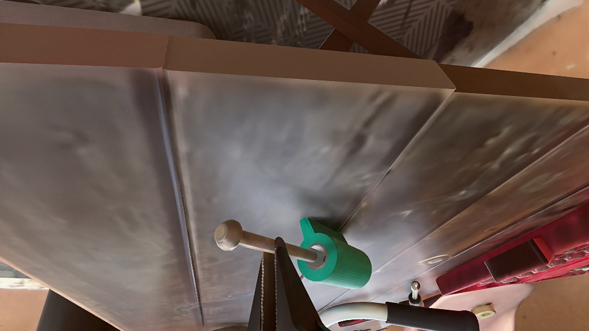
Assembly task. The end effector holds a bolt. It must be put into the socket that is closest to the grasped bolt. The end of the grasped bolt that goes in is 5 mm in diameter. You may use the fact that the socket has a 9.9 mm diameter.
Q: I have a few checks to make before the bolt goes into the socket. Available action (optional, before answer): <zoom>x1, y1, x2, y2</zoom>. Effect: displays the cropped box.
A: <zoom>270, 200, 370, 300</zoom>
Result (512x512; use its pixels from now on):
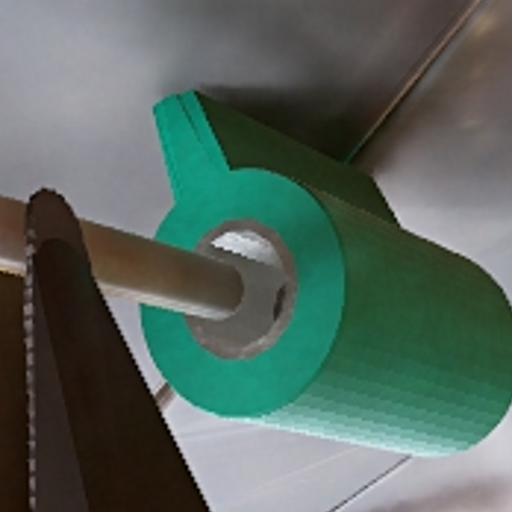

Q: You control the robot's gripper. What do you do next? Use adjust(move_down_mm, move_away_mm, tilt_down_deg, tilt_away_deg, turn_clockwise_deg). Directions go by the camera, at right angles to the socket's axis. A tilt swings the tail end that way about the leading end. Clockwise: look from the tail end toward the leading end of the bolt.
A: adjust(-0.6, 0.0, -1, 1, 0)

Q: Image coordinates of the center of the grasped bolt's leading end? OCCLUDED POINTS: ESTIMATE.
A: [222, 290]

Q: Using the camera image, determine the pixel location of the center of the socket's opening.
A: [237, 287]

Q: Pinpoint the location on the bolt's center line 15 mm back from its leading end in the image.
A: [124, 265]

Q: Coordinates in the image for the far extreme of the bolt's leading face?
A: [198, 283]

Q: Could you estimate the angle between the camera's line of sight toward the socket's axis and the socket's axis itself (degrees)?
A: 32

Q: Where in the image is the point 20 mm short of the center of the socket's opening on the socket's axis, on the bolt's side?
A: [105, 245]

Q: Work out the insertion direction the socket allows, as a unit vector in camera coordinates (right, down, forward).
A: [0.57, 0.40, 0.72]

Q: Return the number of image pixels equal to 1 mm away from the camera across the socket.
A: 9.7

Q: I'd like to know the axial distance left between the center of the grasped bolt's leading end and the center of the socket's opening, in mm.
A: 2.3

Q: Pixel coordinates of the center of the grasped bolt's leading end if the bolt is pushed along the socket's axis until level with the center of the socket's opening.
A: [235, 294]
